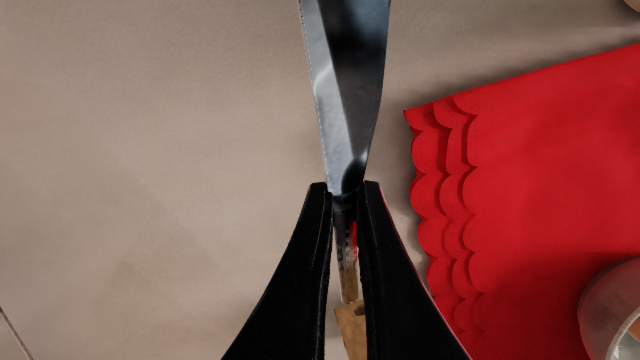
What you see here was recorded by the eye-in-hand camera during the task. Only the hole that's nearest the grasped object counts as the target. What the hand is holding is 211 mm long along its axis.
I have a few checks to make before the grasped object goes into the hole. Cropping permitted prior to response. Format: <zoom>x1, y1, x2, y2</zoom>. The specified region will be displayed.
<zoom>300, 250, 400, 350</zoom>
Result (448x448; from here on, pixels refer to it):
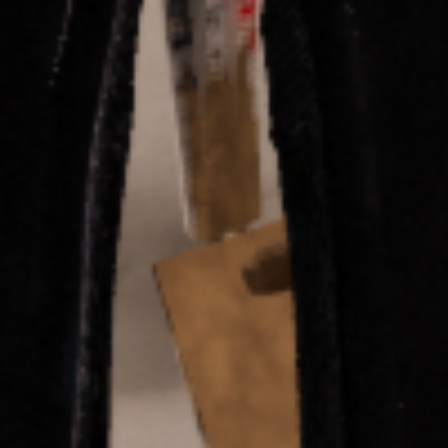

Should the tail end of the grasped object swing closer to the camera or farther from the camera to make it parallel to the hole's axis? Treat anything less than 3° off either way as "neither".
Farther

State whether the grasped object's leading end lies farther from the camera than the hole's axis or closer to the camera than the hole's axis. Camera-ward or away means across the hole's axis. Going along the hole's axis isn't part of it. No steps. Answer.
Closer

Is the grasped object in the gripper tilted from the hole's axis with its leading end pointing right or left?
Left

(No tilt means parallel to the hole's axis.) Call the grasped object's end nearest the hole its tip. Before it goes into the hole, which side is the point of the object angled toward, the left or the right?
It's angled toward the left.

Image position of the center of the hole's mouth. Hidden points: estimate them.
[286, 264]

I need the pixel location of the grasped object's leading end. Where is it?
[223, 223]

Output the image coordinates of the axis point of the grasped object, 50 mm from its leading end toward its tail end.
[217, 87]

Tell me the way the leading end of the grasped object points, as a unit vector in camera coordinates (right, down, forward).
[0.09, 0.63, 0.77]

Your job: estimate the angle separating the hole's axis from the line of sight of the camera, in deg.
22°

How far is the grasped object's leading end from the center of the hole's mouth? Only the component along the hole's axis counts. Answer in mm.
22 mm

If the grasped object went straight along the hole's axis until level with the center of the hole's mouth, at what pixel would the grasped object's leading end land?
[234, 286]
